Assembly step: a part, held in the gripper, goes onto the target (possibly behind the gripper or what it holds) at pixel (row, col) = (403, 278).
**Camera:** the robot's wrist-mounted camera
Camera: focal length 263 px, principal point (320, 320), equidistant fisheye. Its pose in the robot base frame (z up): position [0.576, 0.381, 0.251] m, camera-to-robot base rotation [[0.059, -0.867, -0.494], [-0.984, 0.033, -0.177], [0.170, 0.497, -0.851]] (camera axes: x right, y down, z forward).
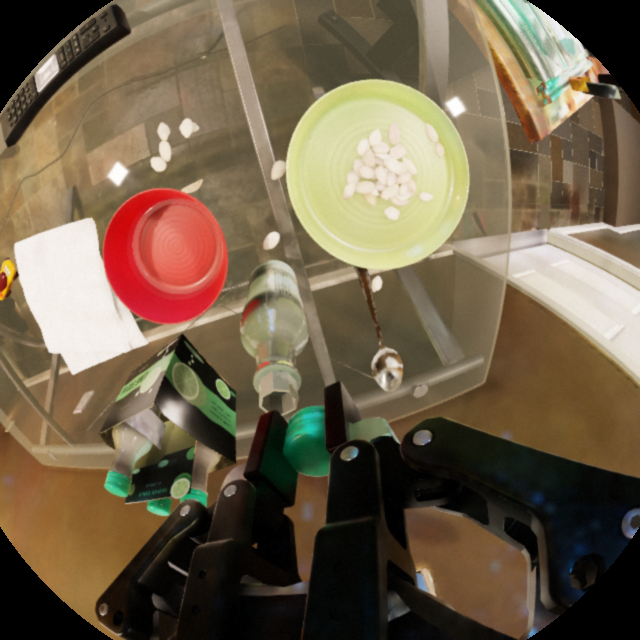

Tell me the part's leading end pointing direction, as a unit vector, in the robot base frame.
[-0.30, -0.19, -0.94]

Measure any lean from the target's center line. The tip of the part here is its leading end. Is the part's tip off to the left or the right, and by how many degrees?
The right, 9°

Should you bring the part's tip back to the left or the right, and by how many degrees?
The left, 9°

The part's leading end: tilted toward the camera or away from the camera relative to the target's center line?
Away

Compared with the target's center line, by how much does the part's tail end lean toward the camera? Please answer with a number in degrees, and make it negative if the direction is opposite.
19

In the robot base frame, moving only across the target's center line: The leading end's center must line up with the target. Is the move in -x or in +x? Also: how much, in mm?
6.4 mm -x

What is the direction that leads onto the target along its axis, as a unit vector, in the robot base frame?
[0.00, 0.00, -1.00]

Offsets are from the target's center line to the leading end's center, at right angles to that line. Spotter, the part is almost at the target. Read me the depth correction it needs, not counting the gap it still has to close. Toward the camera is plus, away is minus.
-5.1 mm
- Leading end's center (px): (317, 430)
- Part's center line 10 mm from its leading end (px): (317, 445)
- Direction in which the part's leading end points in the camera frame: [0.01, -0.21, 0.98]
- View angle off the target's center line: 48°
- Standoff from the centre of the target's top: 23.2 mm
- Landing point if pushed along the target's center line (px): (309, 392)
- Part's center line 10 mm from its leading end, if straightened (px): (321, 449)
